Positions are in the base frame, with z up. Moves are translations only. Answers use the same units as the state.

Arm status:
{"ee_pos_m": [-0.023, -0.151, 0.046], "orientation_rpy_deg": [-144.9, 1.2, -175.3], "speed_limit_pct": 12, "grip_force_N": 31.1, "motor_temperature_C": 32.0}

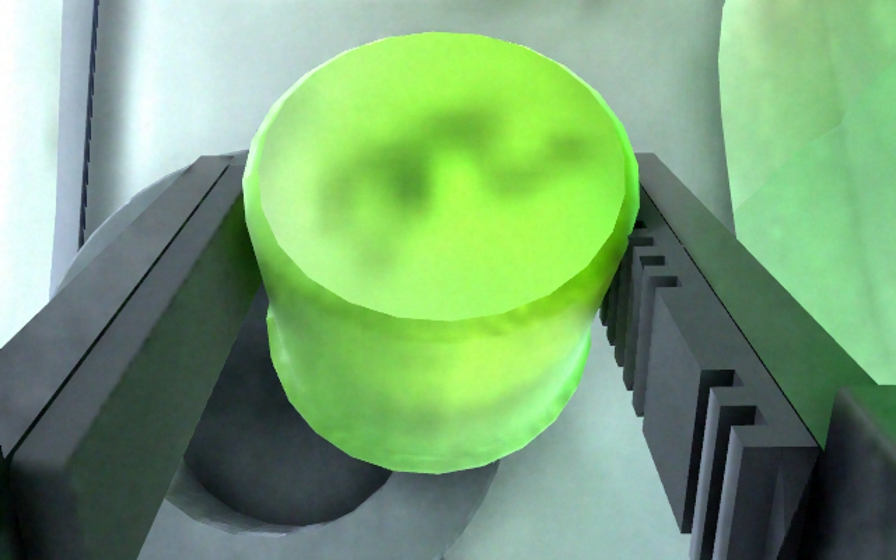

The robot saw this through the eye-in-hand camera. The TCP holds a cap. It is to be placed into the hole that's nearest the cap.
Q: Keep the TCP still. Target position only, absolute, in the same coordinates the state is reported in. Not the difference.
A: [-0.023, -0.151, 0.046]
